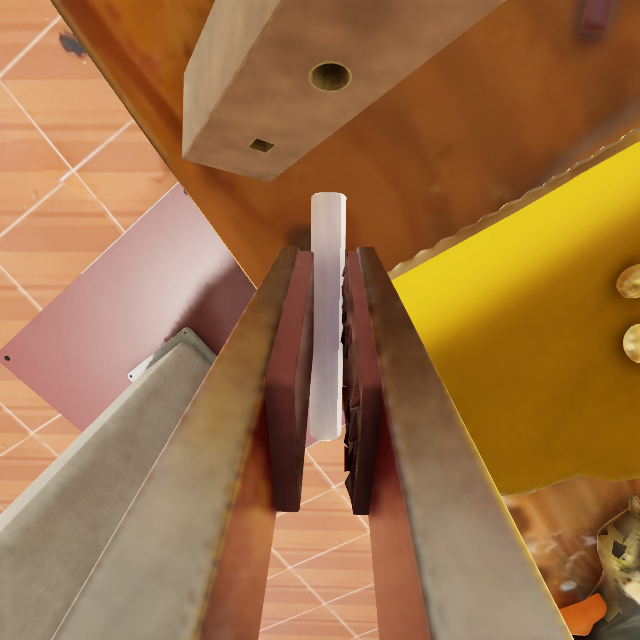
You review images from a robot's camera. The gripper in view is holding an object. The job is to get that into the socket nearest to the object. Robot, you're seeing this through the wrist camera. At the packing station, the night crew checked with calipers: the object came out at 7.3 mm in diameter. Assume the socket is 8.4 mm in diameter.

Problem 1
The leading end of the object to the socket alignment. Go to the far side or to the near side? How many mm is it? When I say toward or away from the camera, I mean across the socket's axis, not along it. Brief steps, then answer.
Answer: Leading end at x=328, y=195, socket at x=330, y=77
Gap along the axis ≈ 26.4 mm
Pushed straight in, it lands at x=329, y=72
Its miss has a component of 5.3 px to the near side
Scale that way ≈ 3.34 px/mm
Offset = 5.3 / 3.34 = 1.6 mm
=> 1.6 mm to the far side
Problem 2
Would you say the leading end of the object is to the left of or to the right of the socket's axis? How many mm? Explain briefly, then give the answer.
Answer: Leading end at x=328, y=195, socket at x=330, y=77
Gap along the axis ≈ 26.4 mm
Pushed straight in, it lands at x=329, y=72
Its miss has a component of 0.8 px left
Scale that way ≈ 4.66 px/mm
Offset = 0.8 / 4.66 = 0.2 mm
=> 0.2 mm left
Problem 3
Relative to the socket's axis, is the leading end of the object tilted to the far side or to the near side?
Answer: near side
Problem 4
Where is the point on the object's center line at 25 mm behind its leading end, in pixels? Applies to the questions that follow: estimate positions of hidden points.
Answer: x=327, y=313
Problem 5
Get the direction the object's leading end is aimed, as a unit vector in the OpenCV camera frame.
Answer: [0.01, -0.99, -0.16]
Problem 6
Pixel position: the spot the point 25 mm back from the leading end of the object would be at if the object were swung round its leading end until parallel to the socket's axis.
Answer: x=328, y=314
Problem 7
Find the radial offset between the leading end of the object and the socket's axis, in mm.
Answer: 1.6
